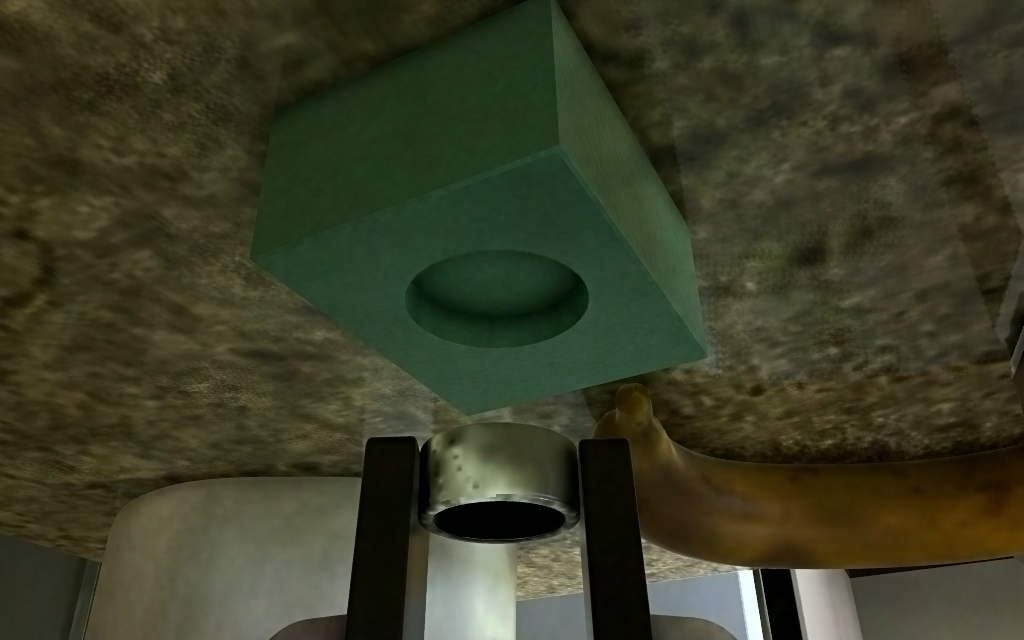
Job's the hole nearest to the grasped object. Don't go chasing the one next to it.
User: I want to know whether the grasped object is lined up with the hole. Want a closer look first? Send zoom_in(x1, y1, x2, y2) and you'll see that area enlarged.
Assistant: zoom_in(200, 140, 700, 640)
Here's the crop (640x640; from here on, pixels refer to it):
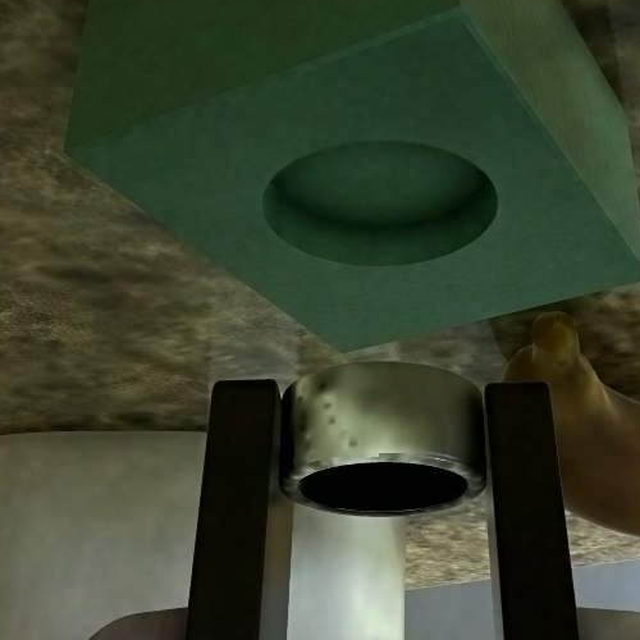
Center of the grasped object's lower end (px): (382, 399)
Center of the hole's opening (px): (380, 209)
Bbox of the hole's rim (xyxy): [262, 140, 498, 266]
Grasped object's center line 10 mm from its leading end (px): (382, 481)
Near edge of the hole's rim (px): (379, 140)
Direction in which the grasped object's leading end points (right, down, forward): [-0.01, -0.87, 0.50]
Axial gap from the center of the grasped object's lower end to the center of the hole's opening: 24 mm
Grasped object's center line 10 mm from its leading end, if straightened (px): (383, 481)
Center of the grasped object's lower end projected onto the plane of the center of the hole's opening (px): (380, 227)

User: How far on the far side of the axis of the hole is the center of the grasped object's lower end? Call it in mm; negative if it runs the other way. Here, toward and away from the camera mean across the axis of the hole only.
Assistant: 5

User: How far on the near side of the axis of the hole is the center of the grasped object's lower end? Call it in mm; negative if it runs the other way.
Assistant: -5

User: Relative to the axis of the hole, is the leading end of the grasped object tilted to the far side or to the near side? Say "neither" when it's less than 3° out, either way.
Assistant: neither
